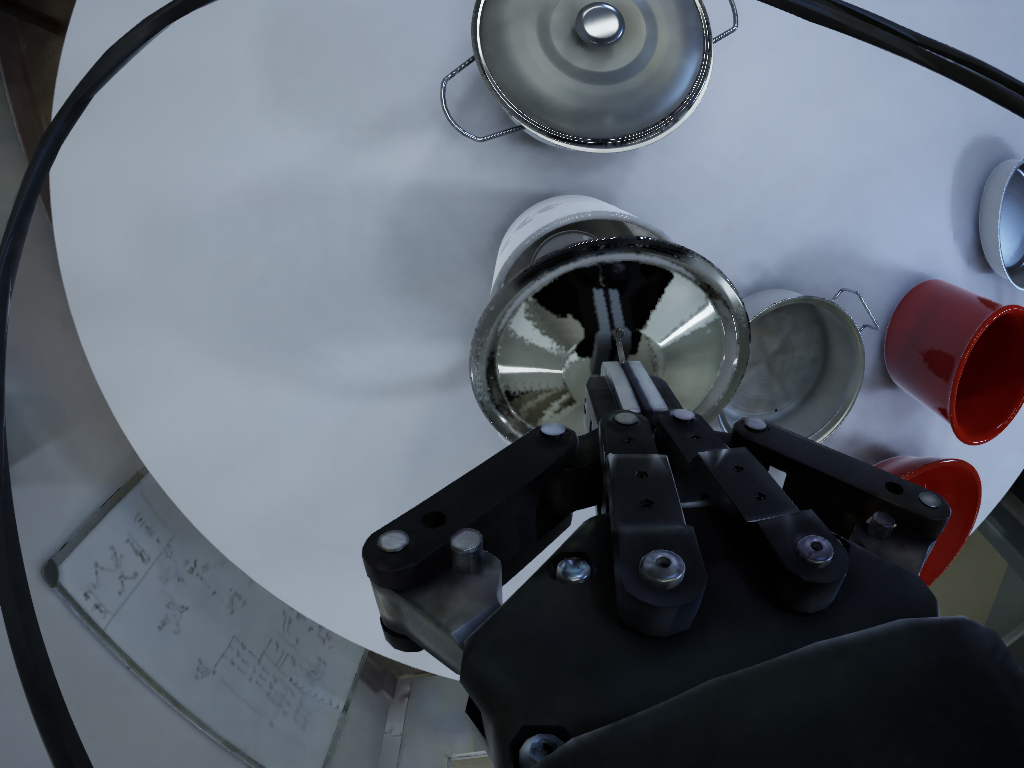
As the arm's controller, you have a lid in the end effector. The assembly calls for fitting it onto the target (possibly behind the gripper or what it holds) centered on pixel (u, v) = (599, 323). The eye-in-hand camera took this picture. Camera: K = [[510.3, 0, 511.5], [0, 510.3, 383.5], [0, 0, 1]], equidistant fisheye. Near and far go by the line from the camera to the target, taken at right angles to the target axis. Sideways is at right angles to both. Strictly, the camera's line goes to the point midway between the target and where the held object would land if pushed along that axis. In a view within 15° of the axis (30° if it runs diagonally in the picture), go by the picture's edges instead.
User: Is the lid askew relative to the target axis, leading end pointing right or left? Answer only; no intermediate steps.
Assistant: Right
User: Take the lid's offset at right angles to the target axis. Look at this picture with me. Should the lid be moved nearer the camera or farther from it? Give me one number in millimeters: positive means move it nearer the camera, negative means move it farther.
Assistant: +11.8 mm
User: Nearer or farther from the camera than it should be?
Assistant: farther
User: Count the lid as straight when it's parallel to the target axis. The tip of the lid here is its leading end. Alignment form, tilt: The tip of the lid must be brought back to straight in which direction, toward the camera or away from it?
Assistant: The tip must be brought back 13.8° away from the camera.
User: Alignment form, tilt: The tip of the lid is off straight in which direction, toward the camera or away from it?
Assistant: The tip is off straight by 13.8° toward the camera.
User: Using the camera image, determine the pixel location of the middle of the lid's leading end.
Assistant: [613, 365]
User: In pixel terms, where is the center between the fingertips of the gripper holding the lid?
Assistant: [617, 388]
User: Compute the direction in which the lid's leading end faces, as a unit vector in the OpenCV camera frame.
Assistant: [0.00, -0.64, 0.77]
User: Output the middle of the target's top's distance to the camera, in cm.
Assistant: 18.5 cm
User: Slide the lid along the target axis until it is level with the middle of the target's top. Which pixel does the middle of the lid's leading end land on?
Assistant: [607, 353]
